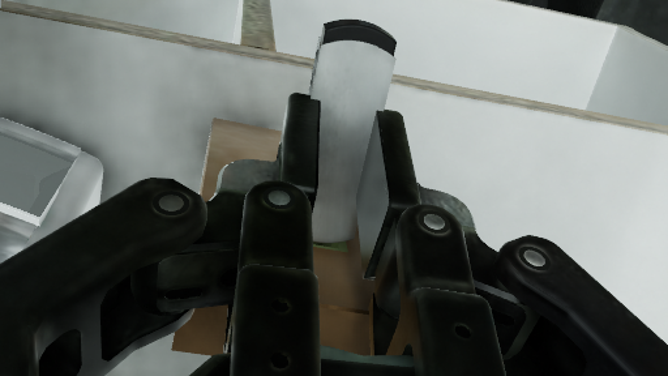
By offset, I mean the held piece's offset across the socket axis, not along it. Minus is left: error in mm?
4 mm
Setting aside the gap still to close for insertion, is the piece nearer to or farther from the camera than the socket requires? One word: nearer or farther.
nearer
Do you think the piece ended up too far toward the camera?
Yes
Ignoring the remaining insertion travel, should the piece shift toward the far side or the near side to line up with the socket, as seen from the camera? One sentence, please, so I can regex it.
It should shift toward the far side.
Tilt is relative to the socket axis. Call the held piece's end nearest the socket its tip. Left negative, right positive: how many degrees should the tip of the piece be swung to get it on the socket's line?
-3.1°
